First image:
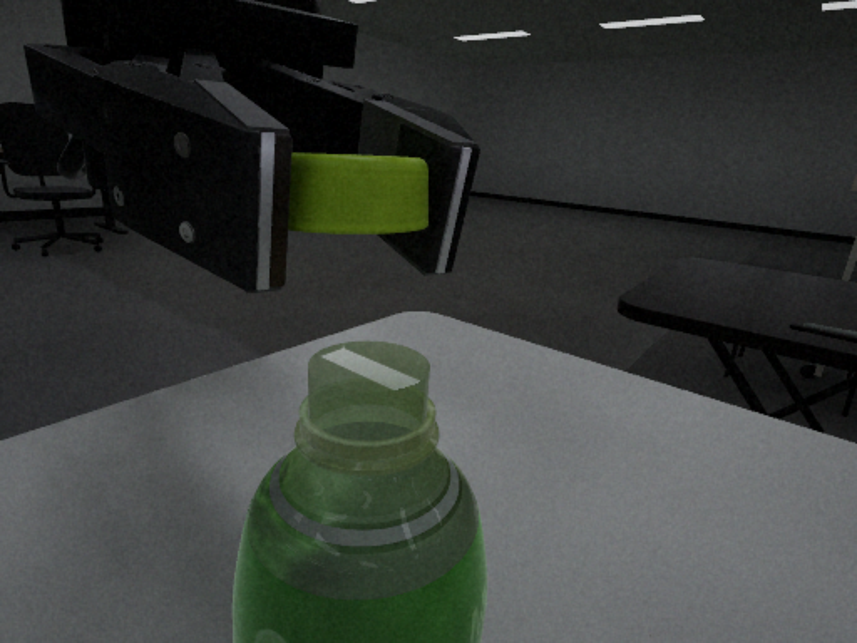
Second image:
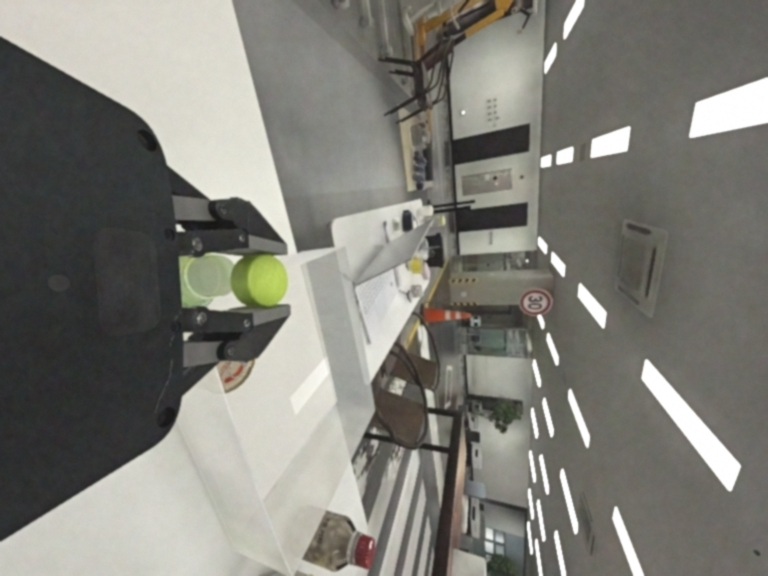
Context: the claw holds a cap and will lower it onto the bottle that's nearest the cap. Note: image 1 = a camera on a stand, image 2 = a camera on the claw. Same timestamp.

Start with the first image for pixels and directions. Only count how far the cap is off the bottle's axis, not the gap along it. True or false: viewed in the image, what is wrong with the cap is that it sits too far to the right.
False
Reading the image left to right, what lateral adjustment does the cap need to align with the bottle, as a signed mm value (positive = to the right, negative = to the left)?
+4.7 mm
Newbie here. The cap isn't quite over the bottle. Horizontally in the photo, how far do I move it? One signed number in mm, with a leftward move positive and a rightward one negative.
-4.7 mm
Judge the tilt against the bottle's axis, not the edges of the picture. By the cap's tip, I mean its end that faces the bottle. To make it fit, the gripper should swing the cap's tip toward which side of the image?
Left
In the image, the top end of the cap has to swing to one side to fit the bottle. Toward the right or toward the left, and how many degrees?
Toward the right, 1.7°
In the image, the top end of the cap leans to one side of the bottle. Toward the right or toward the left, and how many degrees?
Toward the left, 1.7°
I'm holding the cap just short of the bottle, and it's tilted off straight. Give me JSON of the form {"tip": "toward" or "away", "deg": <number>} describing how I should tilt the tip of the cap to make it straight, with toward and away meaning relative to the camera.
{"tip": "away", "deg": 2.5}
